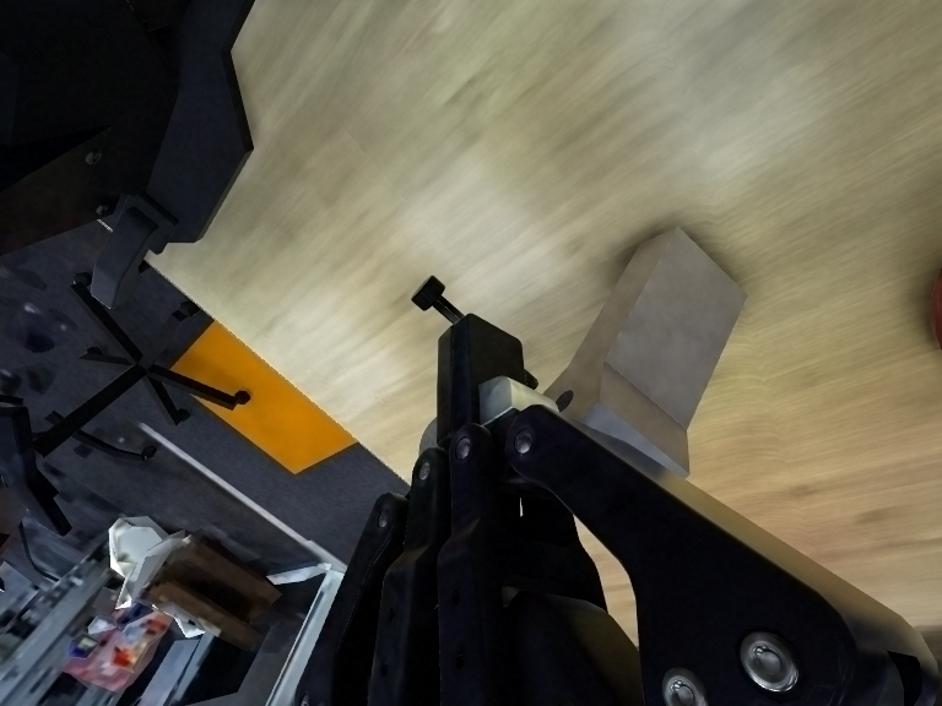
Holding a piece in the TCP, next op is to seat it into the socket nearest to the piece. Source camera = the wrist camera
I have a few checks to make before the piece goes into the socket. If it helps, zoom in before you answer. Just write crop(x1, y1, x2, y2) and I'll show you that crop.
crop(490, 360, 620, 490)
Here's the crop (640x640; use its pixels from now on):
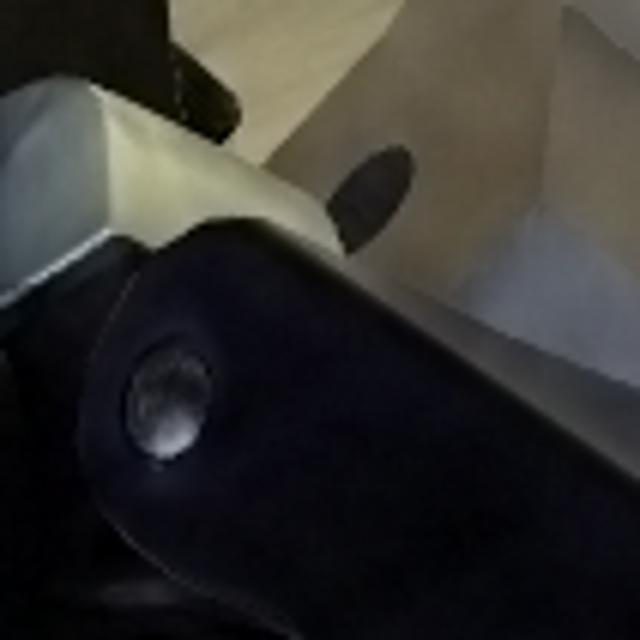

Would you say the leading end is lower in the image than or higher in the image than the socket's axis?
lower

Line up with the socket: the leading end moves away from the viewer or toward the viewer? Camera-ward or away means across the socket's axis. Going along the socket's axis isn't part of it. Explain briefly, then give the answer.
Leading end at (224, 128), socket at (363, 202)
Gap along the axis ≈ 13.1 mm
Pushed straight in, it lands at (372, 245)
Its miss has a component of 33.1 px toward the viewer
Scale that way ≈ 6.84 px/mm
Offset = 33.1 / 6.84 = 4.8 mm
Answer: away

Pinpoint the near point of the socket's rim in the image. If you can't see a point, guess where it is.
(389, 222)

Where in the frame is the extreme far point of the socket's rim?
(339, 184)

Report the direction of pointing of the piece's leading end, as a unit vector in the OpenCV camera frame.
[0.73, 0.63, 0.26]

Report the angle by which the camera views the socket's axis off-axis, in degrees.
64

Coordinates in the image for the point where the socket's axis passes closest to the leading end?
(219, 88)
